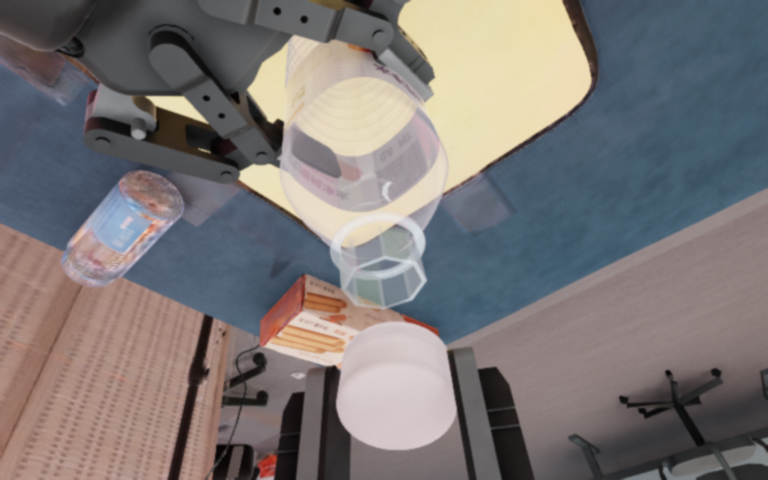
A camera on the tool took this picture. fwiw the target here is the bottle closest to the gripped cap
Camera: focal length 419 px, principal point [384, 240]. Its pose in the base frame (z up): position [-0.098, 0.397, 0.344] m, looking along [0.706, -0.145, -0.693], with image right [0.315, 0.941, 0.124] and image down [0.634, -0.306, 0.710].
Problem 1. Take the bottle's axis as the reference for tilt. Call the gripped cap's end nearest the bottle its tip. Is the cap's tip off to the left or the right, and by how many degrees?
The right, 6°
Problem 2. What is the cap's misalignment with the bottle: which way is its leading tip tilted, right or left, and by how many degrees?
Right, 6 degrees
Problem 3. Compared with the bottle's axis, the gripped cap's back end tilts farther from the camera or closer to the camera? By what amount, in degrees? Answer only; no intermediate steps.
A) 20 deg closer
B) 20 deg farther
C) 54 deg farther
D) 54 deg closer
A
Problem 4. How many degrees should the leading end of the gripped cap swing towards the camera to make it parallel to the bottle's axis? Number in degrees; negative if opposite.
20
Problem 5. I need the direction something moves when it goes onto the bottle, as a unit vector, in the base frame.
[0.00, 0.00, -1.00]
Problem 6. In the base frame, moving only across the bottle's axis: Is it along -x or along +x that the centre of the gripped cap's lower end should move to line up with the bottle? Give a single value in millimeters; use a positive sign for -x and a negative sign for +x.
11.7
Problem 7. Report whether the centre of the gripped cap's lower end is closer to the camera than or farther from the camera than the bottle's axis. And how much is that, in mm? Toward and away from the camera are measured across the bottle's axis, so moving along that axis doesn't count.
12.1 mm farther
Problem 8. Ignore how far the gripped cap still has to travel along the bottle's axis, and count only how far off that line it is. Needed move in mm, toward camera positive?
12.1 mm
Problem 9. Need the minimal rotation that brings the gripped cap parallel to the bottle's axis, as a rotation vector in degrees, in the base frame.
[-2, 21, 0]
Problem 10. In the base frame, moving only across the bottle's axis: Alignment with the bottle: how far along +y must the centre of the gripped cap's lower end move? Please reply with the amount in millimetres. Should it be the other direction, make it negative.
2.9
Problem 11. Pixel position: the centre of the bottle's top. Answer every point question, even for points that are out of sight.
[384, 284]
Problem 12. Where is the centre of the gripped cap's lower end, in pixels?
[396, 365]
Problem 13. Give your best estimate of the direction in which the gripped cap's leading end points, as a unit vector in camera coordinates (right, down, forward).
[0.03, -0.44, 0.90]
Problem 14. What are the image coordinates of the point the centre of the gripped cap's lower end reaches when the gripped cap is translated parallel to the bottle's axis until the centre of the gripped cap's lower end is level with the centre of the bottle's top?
[387, 307]
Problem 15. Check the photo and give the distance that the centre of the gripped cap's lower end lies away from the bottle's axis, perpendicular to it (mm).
12.1
